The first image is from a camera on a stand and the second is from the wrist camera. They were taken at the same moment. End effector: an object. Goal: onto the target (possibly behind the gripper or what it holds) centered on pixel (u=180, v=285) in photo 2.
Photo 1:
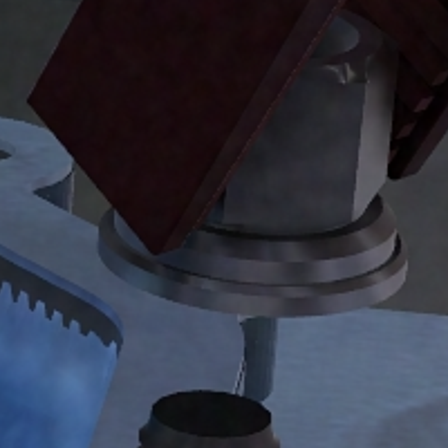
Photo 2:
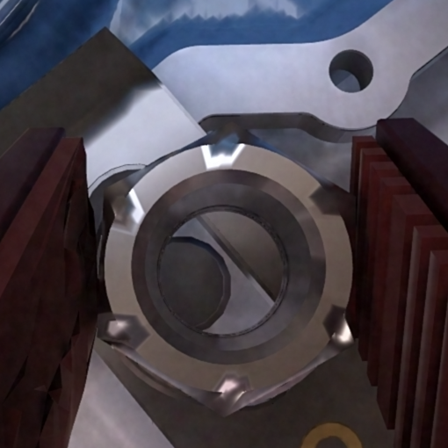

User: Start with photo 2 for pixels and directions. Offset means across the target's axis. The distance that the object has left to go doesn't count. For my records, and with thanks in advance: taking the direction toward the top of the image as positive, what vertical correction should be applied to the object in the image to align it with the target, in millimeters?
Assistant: -2 mm
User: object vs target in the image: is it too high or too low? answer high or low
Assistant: high
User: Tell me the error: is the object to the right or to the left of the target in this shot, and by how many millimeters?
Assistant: To the right, 6 millimeters
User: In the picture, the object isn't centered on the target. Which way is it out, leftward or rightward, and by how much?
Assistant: Rightward, 6 mm
